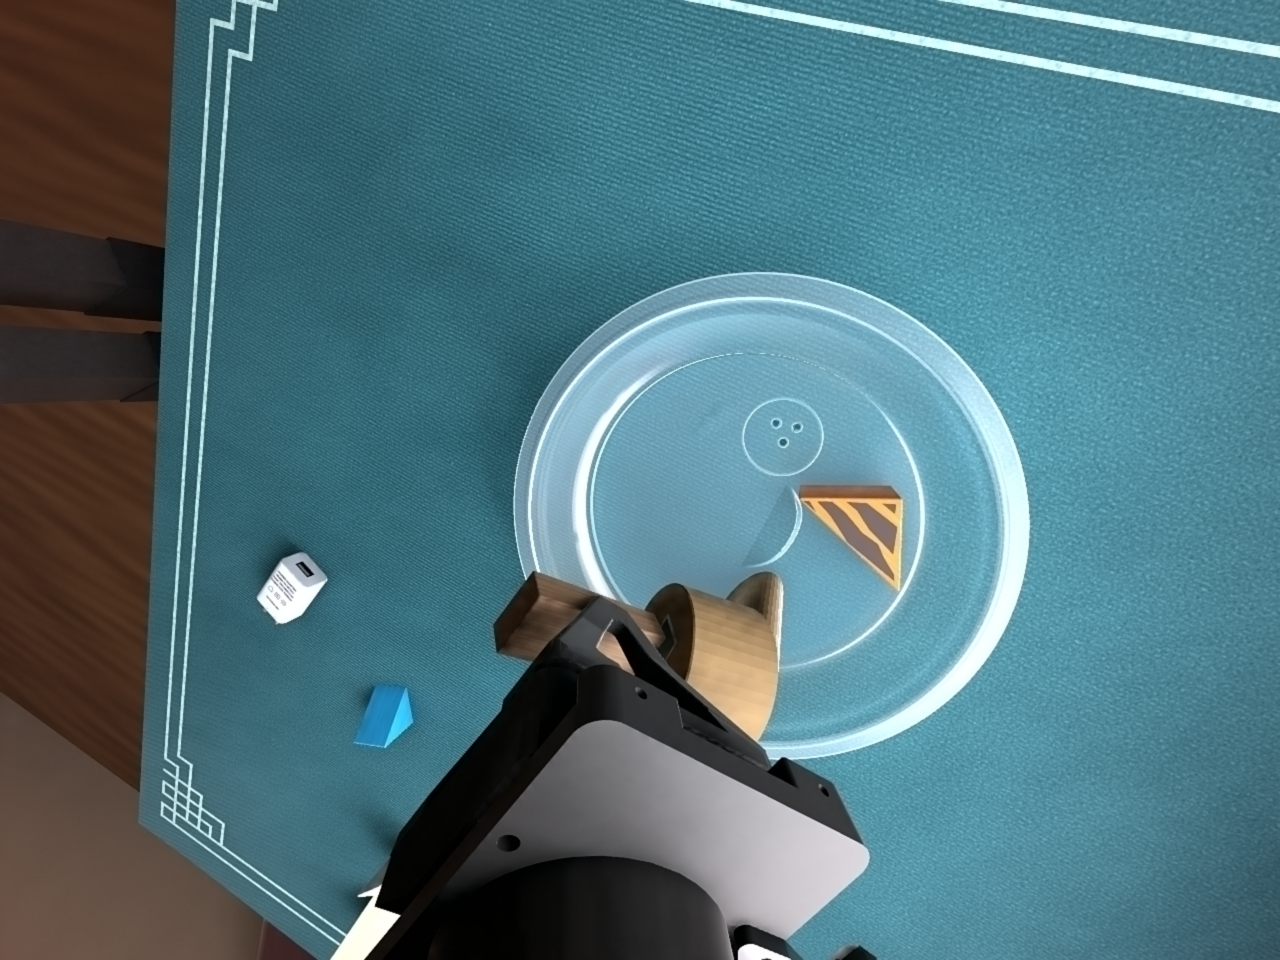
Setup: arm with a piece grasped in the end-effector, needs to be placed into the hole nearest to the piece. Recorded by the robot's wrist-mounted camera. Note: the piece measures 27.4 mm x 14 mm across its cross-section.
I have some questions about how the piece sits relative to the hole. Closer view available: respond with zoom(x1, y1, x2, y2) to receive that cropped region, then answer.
zoom(460, 490, 770, 800)
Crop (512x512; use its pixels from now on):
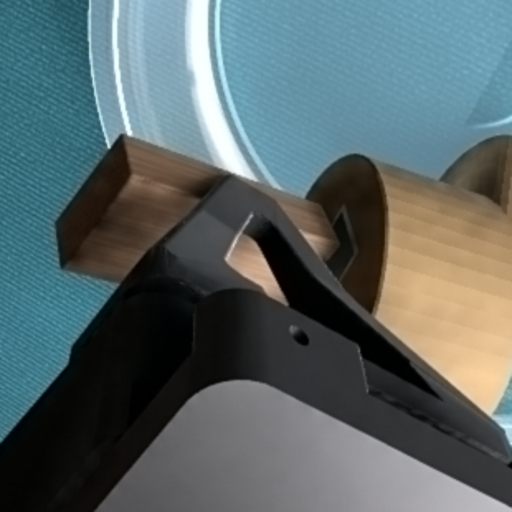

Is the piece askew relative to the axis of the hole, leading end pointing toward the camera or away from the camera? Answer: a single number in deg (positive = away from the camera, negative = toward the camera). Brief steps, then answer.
If it were straight, the piece would be seen about 68° from end-on
It's seen about 50° from end-on
Its tail end leans 68 - 50 = 18° toward the camera, so its leading end points away from the camera
Final answer: 18

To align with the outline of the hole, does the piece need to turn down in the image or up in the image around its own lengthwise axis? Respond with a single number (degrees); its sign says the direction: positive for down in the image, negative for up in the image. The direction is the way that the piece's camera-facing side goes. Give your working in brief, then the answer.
Across its leading end, its midline runs from (265, 301) to (331, 223)
Matched to the hole, that would run from (266, 301) to (331, 223)
So it's rolled about 1° down in the image
Final answer: -1

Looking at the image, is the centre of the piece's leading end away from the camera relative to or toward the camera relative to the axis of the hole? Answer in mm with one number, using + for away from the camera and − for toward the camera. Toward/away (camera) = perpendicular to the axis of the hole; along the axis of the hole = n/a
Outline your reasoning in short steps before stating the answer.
Leading end at (298, 263), hole at (321, 276)
Gap along the axis ≈ 6.8 mm
Pushed straight in, it lands at (322, 270)
Its miss has a component of 0.4 px away from the camera
Scale that way ≈ 1.64 px/mm
Offset = 0.4 / 1.64 = 0.2 mm
Final answer: 0.2

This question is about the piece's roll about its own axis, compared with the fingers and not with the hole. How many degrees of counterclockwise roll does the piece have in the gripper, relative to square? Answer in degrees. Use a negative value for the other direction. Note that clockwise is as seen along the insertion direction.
0

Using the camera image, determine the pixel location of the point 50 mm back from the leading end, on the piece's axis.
(127, 211)

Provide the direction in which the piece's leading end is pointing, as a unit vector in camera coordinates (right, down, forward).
[0.73, 0.40, 0.54]

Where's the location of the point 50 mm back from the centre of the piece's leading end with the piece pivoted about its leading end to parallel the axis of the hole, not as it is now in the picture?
(104, 207)

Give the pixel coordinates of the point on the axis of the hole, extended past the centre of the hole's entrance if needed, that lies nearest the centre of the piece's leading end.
(296, 269)

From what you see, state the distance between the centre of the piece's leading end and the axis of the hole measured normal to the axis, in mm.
1.6 mm
